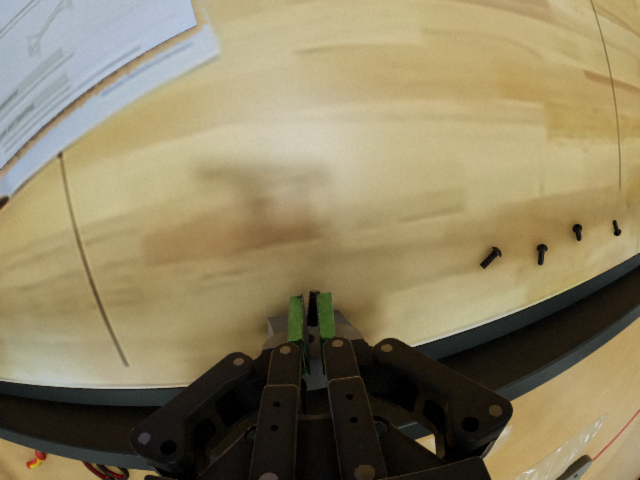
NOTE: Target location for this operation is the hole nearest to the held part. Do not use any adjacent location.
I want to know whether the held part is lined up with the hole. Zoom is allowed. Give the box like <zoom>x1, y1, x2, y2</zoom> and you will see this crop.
<zoom>270, 260, 380, 370</zoom>
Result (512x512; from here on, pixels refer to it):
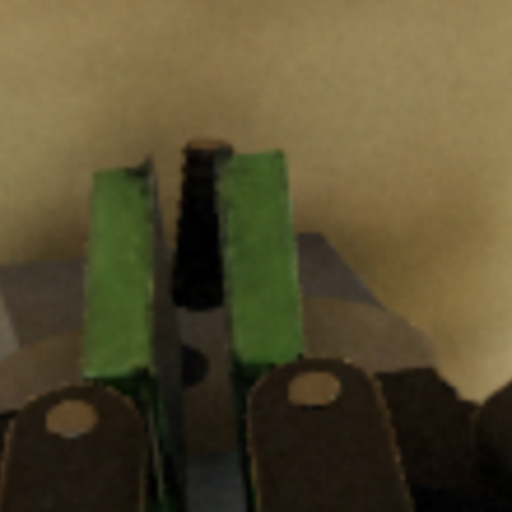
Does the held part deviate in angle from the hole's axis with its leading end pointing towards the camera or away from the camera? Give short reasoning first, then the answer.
If it were straight, the held part would be seen about 60° from end-on
It's seen about 67° from end-on
Its rear end leans 67 - 60 = 7° away from the camera, so its leading end points towards the camera
So: towards
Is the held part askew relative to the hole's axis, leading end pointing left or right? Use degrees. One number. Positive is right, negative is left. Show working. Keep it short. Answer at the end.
Leading end at (195, 302)
10 mm back along its center line: (202, 222)
If it were straight, that would be at (198, 226)
The difference has a component of 3.3 px right
At about 8.82 px/mm, that's 3.3 / 8.82 = 0.4 mm
Its rear end leans asin(0.4 / 10) = 2° that way, so its leading end points left
So: -2
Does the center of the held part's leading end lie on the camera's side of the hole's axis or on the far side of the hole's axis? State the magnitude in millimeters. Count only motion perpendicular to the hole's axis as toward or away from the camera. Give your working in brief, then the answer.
Leading end at (195, 302), hole at (158, 365)
Gap along the axis ≈ 13.6 mm
Pushed straight in, it lands at (191, 399)
Its miss has a component of 32.7 px towards the camera
Scale that way ≈ 4.39 px/mm
Offset = 32.7 / 4.39 = 7.4 mm
So: 7.4 mm to the camera's side
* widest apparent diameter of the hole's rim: 100 px
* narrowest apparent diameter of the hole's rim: 54 px
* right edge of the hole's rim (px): (209, 366)
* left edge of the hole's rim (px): (107, 362)
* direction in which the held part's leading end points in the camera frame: [-0.08, 0.99, 0.11]
